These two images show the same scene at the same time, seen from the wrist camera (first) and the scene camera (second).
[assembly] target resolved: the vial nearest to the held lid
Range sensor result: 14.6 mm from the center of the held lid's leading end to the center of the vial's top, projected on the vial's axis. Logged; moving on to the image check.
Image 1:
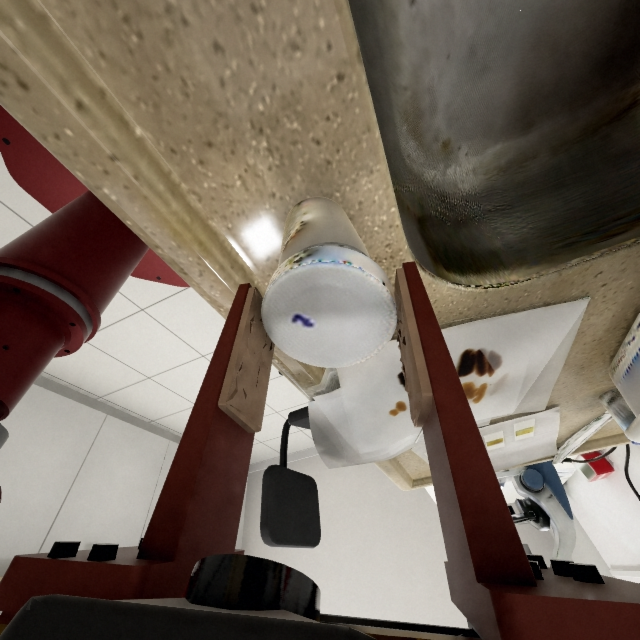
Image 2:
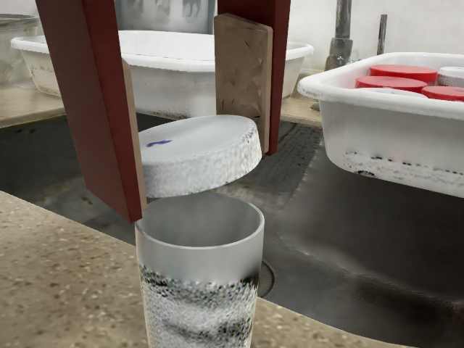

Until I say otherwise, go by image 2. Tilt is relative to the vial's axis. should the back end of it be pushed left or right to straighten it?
right
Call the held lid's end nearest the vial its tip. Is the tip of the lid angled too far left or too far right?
Too far right
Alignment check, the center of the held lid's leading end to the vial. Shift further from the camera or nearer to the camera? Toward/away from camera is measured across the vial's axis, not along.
nearer
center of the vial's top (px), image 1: (327, 288)
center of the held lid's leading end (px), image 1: (329, 305)
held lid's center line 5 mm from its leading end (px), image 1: (328, 314)
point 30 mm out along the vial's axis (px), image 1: (338, 347)
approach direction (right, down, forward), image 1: [-0.09, -0.70, 0.71]
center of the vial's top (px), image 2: (200, 216)
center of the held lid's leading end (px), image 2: (190, 167)
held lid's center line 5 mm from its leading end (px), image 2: (187, 151)
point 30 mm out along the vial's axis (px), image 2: (200, 119)
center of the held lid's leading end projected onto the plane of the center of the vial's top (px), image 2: (191, 211)
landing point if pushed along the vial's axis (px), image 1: (325, 279)
